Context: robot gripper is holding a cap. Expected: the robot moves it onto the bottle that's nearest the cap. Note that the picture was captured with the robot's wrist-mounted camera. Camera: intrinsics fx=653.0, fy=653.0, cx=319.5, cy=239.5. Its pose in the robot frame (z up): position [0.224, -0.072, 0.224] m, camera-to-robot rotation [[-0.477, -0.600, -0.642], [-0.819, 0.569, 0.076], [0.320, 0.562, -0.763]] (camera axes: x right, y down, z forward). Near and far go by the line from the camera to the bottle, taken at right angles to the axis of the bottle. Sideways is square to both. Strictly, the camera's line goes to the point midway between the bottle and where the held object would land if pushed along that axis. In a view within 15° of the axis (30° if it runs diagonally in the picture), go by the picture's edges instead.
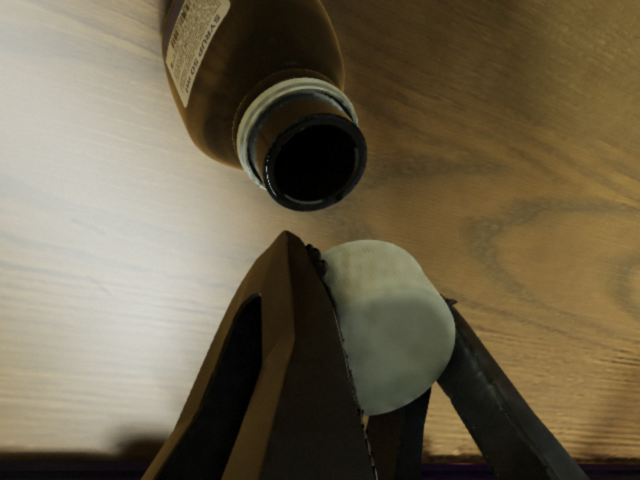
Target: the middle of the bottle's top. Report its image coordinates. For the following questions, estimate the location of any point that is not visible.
(316, 165)

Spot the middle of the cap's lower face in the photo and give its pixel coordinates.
(354, 306)

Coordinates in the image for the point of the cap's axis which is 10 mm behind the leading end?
(371, 336)

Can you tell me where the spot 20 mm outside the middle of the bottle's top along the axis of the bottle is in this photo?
(349, 214)

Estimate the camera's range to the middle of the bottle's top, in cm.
14.4 cm

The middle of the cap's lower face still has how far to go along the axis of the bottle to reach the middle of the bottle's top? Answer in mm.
30.8 mm

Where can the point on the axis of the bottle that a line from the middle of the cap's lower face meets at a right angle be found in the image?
(369, 246)

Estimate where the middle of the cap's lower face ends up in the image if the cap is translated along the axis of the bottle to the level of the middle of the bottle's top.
(306, 220)

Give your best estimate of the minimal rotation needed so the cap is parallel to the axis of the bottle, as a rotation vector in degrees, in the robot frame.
[-1, -8, 0]

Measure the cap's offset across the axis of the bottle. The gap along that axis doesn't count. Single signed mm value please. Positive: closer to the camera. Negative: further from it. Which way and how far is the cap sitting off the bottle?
-11.6

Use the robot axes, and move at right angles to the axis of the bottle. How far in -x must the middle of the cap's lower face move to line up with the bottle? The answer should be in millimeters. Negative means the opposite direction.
-10.9

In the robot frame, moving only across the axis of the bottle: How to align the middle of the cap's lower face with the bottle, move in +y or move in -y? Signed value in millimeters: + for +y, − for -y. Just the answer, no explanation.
-9.3

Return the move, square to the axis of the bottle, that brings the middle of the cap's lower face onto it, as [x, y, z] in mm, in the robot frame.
[10.9, -9.3, 0.0]

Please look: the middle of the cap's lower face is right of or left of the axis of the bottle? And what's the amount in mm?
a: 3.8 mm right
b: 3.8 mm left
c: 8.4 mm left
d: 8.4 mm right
c

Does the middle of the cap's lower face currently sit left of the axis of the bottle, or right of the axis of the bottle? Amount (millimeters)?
8.4 mm left

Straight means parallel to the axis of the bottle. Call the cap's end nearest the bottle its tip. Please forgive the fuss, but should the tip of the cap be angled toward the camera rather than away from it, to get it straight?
Yes

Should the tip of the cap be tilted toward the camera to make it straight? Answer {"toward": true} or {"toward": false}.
{"toward": true}

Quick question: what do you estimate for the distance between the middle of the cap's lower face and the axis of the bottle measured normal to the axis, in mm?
14.3
